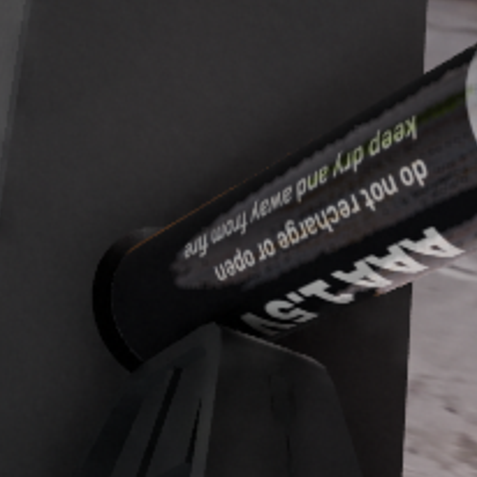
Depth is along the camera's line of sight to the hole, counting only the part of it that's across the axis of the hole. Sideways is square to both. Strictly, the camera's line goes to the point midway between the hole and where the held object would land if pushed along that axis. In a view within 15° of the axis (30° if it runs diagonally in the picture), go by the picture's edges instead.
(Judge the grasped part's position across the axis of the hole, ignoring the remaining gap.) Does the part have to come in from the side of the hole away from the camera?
No
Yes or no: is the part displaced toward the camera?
Yes
